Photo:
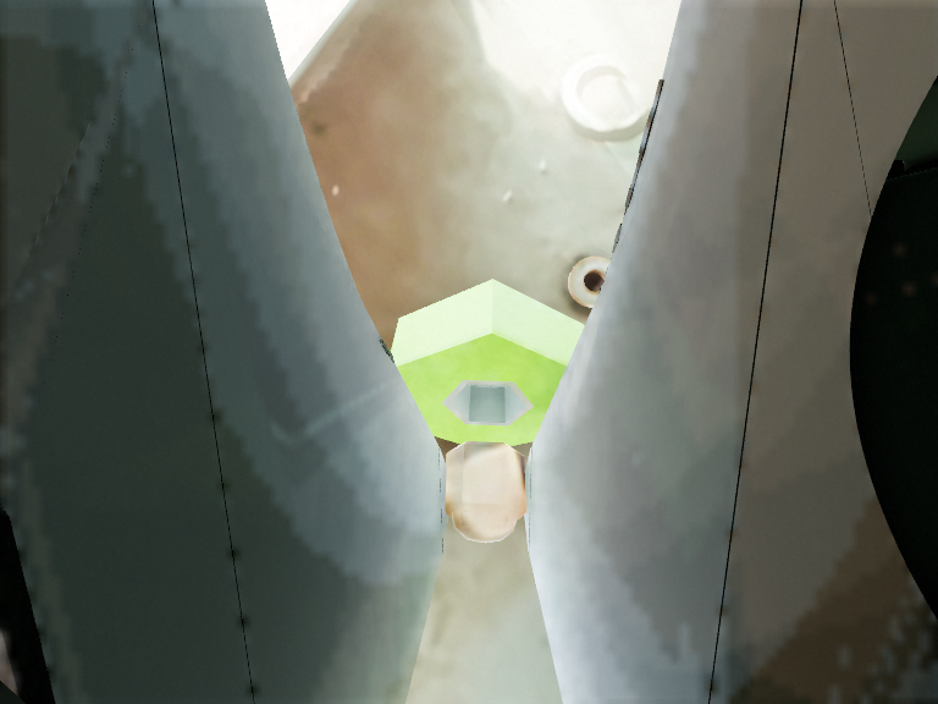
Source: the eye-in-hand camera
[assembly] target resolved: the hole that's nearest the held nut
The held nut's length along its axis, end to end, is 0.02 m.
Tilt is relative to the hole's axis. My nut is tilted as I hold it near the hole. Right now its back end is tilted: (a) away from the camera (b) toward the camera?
a
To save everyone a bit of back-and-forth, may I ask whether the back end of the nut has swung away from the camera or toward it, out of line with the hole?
Away
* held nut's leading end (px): (485, 451)
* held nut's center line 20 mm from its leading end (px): (483, 540)
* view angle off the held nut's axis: 72.4°
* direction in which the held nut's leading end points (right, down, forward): [0.04, -0.85, 0.53]
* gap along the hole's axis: 13.7 mm
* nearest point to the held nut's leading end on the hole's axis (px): (486, 451)
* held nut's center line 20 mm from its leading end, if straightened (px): (483, 537)
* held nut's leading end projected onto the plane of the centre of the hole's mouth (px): (486, 404)
